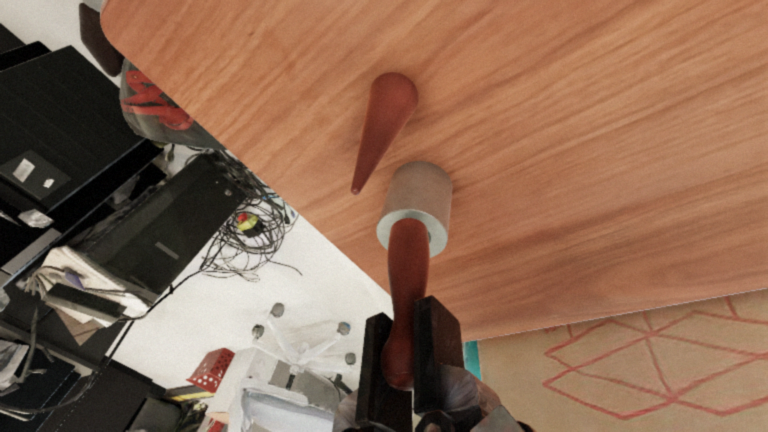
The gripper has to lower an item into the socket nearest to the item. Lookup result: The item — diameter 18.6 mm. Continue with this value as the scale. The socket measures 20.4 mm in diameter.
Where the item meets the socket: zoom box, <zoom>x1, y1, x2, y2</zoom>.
<zoom>290, 190, 500, 400</zoom>
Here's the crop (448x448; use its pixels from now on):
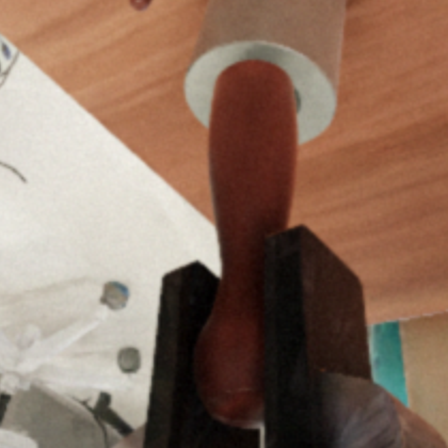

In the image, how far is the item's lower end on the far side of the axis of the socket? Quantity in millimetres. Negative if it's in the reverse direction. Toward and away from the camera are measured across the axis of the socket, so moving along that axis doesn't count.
-11.5

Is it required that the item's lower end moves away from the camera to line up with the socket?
yes

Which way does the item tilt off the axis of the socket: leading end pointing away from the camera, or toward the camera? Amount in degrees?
3° away

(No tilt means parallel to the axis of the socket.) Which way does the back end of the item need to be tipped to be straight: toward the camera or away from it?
The back end needs to be tipped away from the camera.

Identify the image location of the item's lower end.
(253, 88)

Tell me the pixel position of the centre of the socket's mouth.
(258, 99)

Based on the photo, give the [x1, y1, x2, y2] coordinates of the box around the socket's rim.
[216, 68, 301, 128]

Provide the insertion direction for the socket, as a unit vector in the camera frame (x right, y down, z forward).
[0.20, -0.67, 0.71]

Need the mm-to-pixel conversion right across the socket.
4.2

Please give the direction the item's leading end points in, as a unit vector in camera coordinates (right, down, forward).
[0.06, -0.66, 0.75]

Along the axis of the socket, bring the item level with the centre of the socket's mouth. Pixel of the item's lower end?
(258, 64)
